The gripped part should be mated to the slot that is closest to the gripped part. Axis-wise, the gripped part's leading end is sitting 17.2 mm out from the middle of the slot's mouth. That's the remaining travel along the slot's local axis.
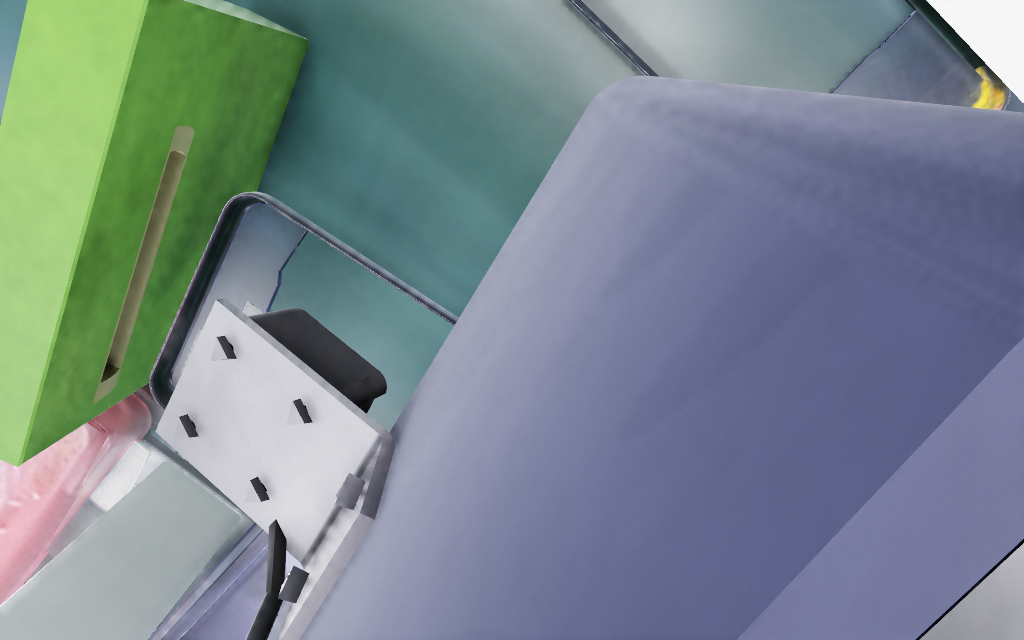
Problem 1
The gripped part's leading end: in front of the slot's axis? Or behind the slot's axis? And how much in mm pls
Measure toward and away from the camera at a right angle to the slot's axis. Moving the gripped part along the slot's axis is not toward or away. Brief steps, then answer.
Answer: Leading end at (192, 291), slot at (142, 271)
Gap along the axis ≈ 17.2 mm
Pushed straight in, it lands at (138, 266)
Its miss has a component of 5.9 px toward the viewer
Scale that way ≈ 1.56 px/mm
Offset = 5.9 / 1.56 = 3.8 mm
Answer: 3.8 mm in front
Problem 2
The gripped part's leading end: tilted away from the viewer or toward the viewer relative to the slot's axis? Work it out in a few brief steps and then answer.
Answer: If it were straight, the gripped part would be seen about 70° from end-on
It's seen about 66° from end-on
Its tail end leans 70 - 66 = 4° toward the viewer, so its leading end points away from the viewer
Answer: Away
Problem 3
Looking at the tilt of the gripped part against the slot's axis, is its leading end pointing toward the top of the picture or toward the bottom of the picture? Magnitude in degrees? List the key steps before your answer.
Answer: Leading end at (192, 291)
50 mm back along its center line: (332, 383)
If it were straight, that would be at (346, 363)
The difference has a component of 23.6 px toward the bottom of the picture
At about 3.4 px/mm, that's 23.6 / 3.4 = 6.9 mm
Its tail end leans asin(6.9 / 50) = 8° that way, so its leading end points toward the top of the picture
Answer: 8 degrees up
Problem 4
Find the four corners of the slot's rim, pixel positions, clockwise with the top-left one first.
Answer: (170, 151), (187, 150), (118, 373), (100, 383)
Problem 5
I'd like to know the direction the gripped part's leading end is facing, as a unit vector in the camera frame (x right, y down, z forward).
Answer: [-0.84, -0.54, 0.02]
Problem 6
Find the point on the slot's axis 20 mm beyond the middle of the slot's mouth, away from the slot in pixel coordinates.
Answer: (204, 299)
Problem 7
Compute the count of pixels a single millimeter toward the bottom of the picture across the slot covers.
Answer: 3.4
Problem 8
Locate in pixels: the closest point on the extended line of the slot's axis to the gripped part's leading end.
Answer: (195, 295)
